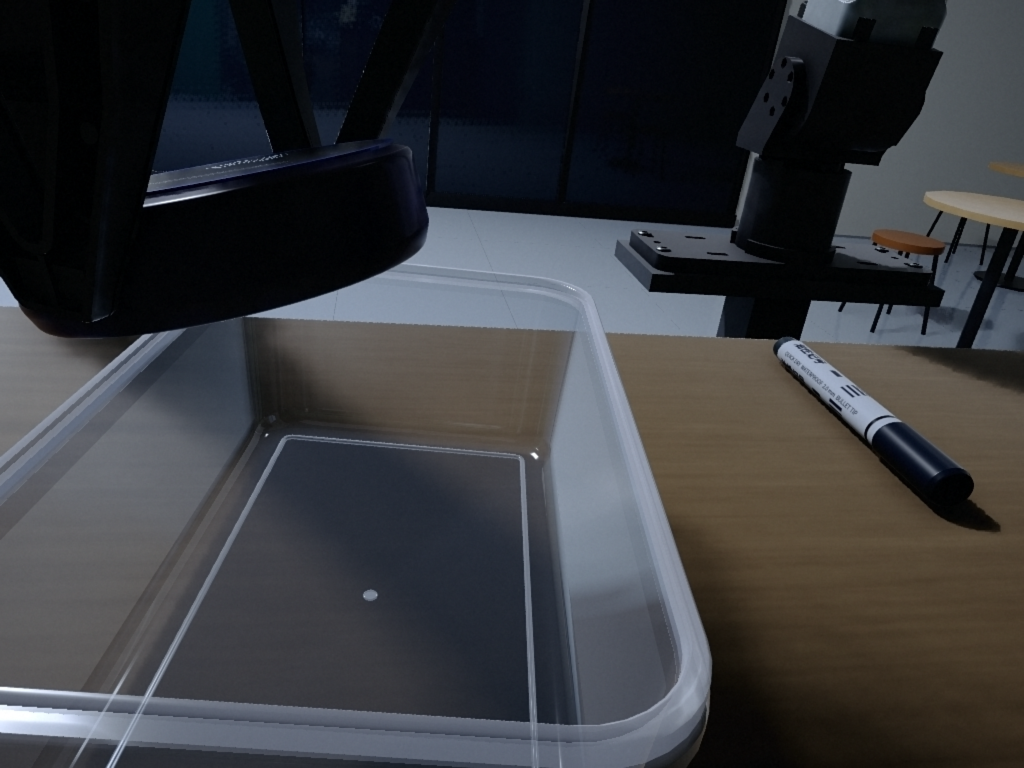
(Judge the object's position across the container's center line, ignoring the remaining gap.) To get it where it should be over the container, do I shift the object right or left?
right

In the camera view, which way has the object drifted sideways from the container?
To the left

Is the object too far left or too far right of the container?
left

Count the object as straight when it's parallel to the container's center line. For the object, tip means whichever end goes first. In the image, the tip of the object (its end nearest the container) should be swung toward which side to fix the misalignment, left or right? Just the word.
left

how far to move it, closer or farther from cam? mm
farther, 7 mm

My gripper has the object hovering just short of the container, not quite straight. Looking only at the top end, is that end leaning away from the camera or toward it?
Away from the camera.
